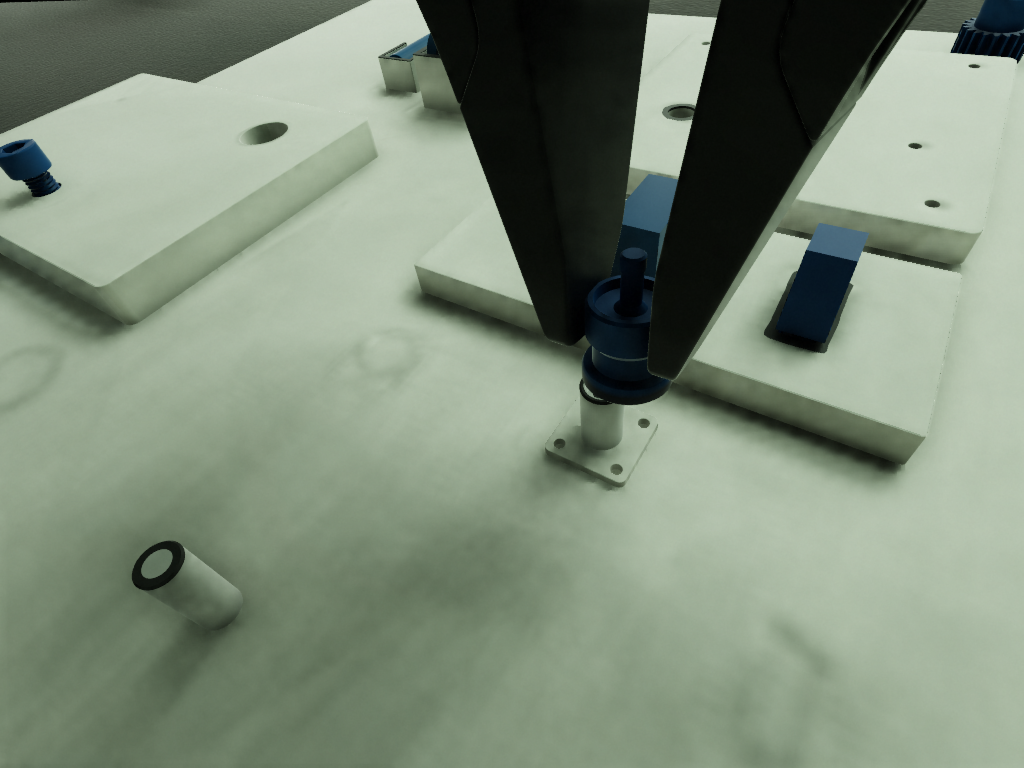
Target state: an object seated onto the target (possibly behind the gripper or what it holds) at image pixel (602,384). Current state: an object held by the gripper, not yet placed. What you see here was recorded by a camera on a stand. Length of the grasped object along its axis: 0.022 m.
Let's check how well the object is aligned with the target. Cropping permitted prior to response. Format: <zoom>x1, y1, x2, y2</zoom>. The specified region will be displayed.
<zoom>450, 170, 740, 460</zoom>
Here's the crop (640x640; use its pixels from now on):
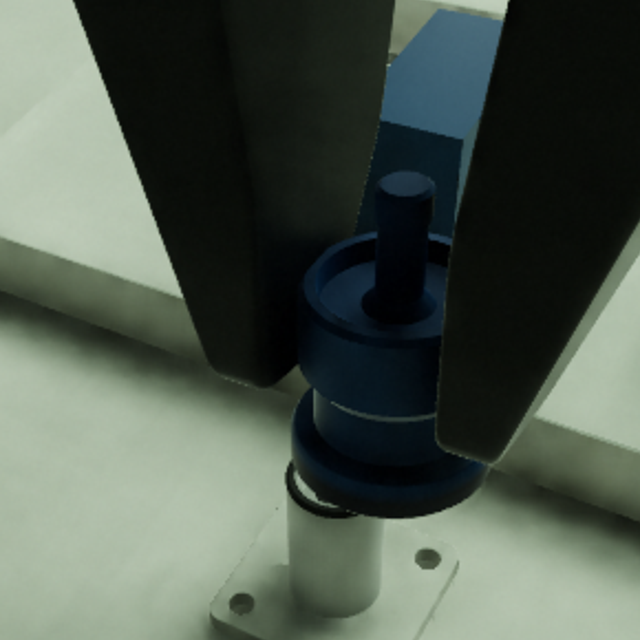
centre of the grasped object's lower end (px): [389, 453]
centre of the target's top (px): [336, 474]
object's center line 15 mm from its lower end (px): [399, 282]
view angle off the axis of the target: 41°
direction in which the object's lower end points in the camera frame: [0.10, 0.73, 0.67]
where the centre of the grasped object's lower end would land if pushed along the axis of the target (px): [385, 526]
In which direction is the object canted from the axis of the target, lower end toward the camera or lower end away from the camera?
toward
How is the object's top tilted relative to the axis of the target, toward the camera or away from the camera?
away
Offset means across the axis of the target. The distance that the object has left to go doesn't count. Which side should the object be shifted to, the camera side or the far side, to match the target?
The far side, 5.2 mm.
